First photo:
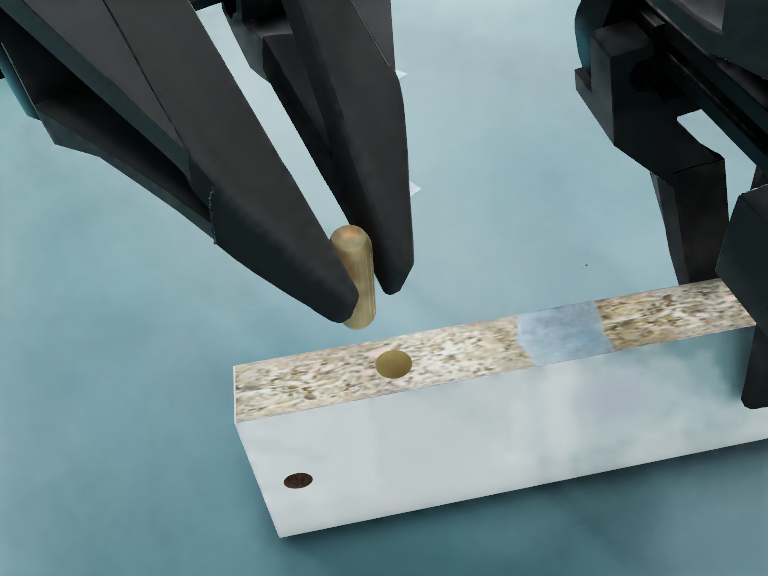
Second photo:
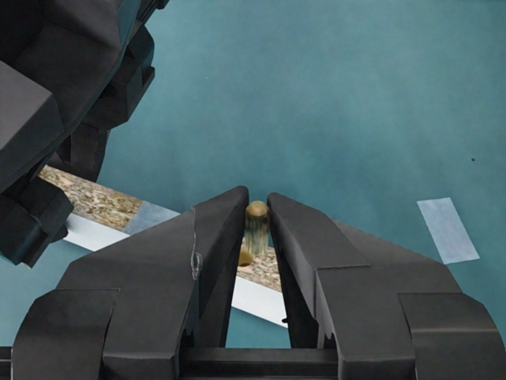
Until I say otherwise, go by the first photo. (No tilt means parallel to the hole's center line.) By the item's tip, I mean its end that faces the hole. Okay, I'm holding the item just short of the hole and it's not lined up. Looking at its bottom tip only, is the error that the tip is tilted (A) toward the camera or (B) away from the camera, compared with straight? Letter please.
B

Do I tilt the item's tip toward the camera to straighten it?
Yes.

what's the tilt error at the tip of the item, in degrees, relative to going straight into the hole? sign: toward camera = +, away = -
-10°

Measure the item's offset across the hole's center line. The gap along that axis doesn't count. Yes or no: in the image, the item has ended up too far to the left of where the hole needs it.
Yes

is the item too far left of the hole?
yes
